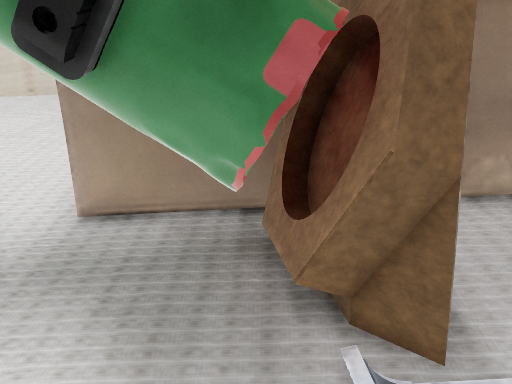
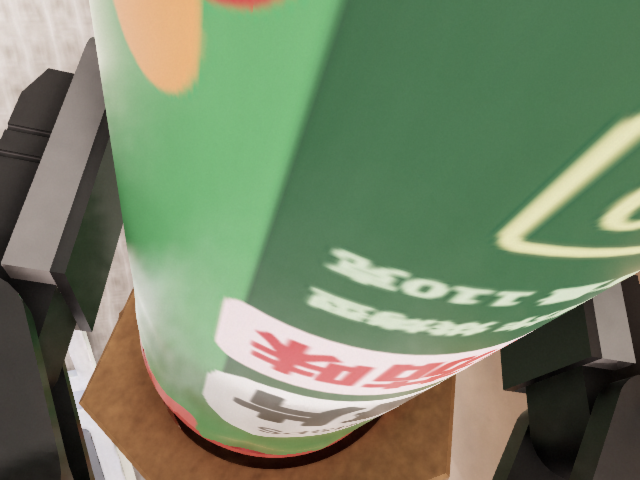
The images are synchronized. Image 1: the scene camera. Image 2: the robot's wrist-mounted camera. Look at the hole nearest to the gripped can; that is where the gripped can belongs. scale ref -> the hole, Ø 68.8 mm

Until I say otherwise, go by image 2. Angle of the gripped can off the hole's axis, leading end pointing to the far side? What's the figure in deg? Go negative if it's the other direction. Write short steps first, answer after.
Leading end at (275, 319)
50 mm back along its center line: (322, 226)
If it were straight, that would be at (243, 190)
The difference has a component of 43.8 px to the near side
At about 4.23 px/mm, that's 43.8 / 4.23 = 10.4 mm
Its rear end leans asin(10.4 / 50) = 12° that way, so its leading end points to the far side
=> 12
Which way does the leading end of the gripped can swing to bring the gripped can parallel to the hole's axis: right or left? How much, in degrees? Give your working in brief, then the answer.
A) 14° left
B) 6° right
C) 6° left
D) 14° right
Leading end at (275, 319)
50 mm back along its center line: (322, 226)
If it were straight, that would be at (243, 190)
The difference has a component of 66.1 px right
At about 5.51 px/mm, that's 66.1 / 5.51 = 12.0 mm
Its rear end leans asin(12.0 / 50) = 14° that way, so its leading end points left
=> D
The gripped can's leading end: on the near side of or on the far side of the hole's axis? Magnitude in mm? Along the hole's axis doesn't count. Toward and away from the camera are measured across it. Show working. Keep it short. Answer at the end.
Image 2: leading end at (275, 319), hole at (280, 337)
Image 1: leading end at (293, 106), hole at (323, 118)
Let g be the gap along the axis, d the offset away from image 2's camera, and s the offset to the right in image 2
s ≈ -0.2 mm
In image 2 it looks 4.6 mm out along the axis: 0.46 g + 0.89 d = 4.6
In image 1 it looks 10.6 mm out along the axis: 0.95 g + 0.03 d + 0.31 s = 10.6
Solving: g = 11.2 mm, d = -0.6 mm
=> near side, 0.6 mm
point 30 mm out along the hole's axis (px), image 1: (237, 89)
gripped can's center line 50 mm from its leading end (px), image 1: (160, 21)
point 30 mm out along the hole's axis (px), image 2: (266, 278)
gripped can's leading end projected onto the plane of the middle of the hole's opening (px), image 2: (280, 339)
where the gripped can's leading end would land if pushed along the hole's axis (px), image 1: (324, 116)
